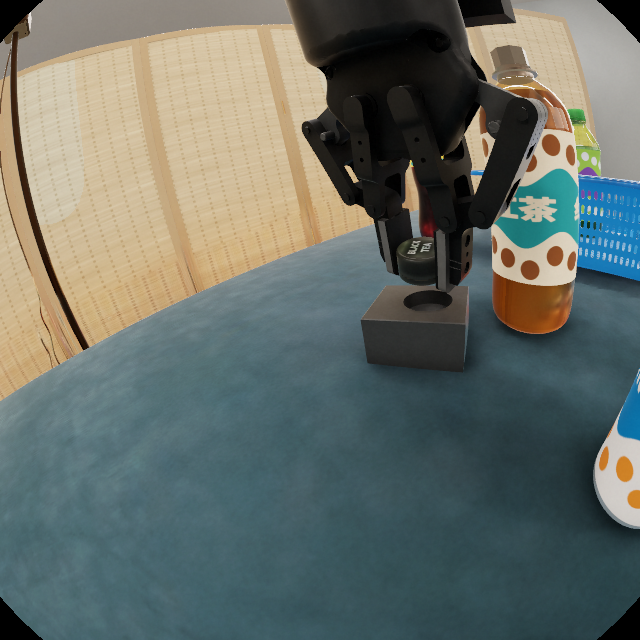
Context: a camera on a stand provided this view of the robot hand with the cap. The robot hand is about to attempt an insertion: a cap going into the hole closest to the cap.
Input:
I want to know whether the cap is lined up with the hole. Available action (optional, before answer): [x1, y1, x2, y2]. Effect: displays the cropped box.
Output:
[350, 240, 450, 340]
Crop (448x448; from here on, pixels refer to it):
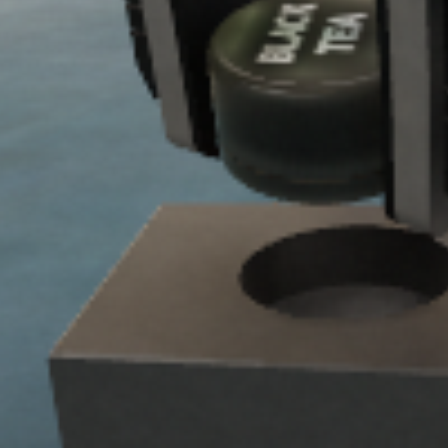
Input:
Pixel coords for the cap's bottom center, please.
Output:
(329, 140)
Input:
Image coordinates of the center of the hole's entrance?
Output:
(348, 269)
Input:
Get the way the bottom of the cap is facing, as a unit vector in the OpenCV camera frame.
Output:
[0.28, 0.74, 0.61]
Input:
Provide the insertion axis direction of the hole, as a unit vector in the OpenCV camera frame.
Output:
[0.21, 0.88, 0.43]
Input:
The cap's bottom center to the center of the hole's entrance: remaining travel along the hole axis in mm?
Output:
20 mm
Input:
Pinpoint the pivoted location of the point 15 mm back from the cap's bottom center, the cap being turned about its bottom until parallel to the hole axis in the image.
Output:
(319, 31)
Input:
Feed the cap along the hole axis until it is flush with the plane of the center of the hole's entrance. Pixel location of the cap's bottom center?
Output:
(339, 273)
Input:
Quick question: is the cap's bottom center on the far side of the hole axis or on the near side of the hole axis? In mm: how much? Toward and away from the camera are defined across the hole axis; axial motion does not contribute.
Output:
Near side, 1 mm
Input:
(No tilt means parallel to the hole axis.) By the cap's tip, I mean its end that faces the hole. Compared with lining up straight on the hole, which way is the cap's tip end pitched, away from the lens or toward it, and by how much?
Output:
Away from the lens, 14.1°
